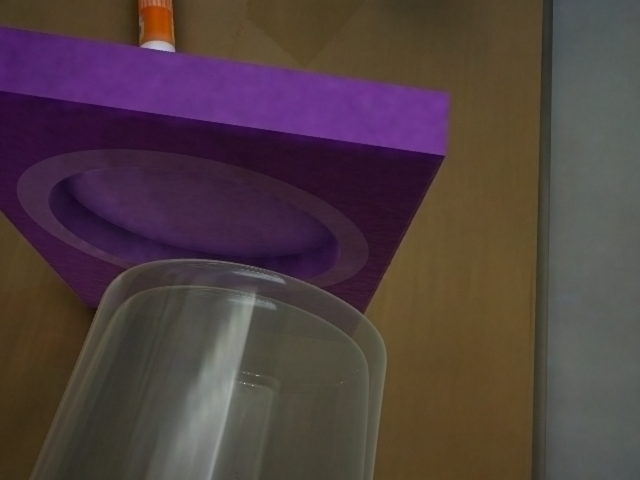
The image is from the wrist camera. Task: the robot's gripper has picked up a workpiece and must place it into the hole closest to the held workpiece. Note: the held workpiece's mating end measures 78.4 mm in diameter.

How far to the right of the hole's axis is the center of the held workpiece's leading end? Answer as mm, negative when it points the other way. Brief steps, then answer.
Leading end at [249, 321], hole at [197, 236]
Gap along the axis ≈ 22.5 mm
Pushed straight in, it lands at [261, 246]
Its miss has a component of 64.6 px right
Scale that way ≈ 3.48 px/mm
Offset = 64.6 / 3.48 = 18.6 mm
=> 18.6

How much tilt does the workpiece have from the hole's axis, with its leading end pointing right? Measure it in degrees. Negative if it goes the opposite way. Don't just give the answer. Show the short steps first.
Leading end at [249, 321]
30 mm back along its center line: [222, 428]
If it were straight, that would be at [230, 432]
The difference has a component of 9.6 px left
At about 3.88 px/mm, that's 9.6 / 3.88 = 2.5 mm
Its tail end leans asin(2.5 / 30) = 5° that way, so its leading end points right
=> 5

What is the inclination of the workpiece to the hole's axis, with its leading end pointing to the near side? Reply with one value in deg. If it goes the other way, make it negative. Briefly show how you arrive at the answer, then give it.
If it were straight, the workpiece would be seen about 76° from end-on
It's seen about 68° from end-on
Its tail end leans 76 - 68 = 8° to the near side, so its leading end points to the far side
=> -8

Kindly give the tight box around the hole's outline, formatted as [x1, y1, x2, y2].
[48, 167, 339, 284]

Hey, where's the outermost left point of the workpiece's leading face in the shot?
[117, 288]

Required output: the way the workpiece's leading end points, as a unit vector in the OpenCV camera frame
[0.18, -0.85, 0.50]

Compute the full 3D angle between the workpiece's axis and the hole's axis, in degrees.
9°
